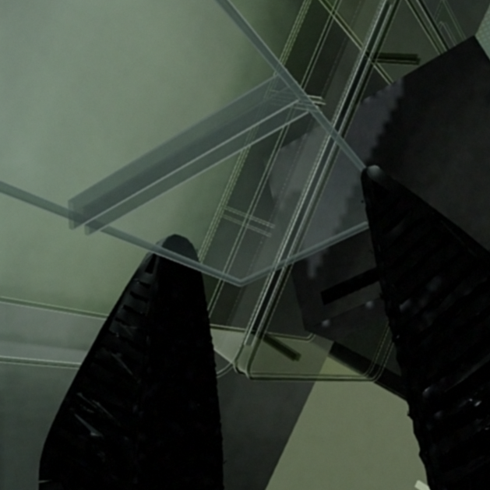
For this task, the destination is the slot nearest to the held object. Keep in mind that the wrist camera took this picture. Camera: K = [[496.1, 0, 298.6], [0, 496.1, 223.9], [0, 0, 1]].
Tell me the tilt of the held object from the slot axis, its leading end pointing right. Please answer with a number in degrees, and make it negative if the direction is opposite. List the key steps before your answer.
Leading end at (315, 249)
50 mm back along its center line: (193, 169)
If it were straight, that would be at (183, 160)
The difference has a component of 12.2 px right
At about 4.57 px/mm, that's 12.2 / 4.57 = 2.7 mm
Its back end leans asin(2.7 / 50) = 3° that way, so its leading end points left
Final answer: -3
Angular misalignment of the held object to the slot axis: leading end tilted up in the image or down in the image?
Up
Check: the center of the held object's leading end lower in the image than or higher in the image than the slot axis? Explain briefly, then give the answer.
Leading end at (315, 249), slot at (385, 270)
Gap along the axis ≈ 50.7 mm
Pushed straight in, it lands at (386, 297)
Its miss has a component of 26.8 px down in the image
Scale that way ≈ 2.81 px/mm
Offset = 26.8 / 2.81 = 9.5 mm
Final answer: Lower
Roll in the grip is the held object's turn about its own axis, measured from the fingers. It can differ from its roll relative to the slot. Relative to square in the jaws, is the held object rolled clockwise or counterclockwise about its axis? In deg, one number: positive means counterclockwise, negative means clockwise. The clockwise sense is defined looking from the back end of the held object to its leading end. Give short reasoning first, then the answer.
Across its leading end, its midline runs from (240, 284) to (400, 210)
Square in the fingers, that would run from (238, 272) to (404, 223)
So it's rolled about 9° counterclockwise
Final answer: 9
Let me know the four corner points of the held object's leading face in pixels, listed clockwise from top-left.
(239, 282), (399, 207), (401, 212), (240, 287)
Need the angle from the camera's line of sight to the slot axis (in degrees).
27
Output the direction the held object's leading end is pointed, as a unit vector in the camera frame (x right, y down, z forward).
[0.45, 0.32, 0.83]
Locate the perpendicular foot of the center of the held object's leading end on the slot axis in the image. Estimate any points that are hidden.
(315, 216)
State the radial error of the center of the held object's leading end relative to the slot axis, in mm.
9.5
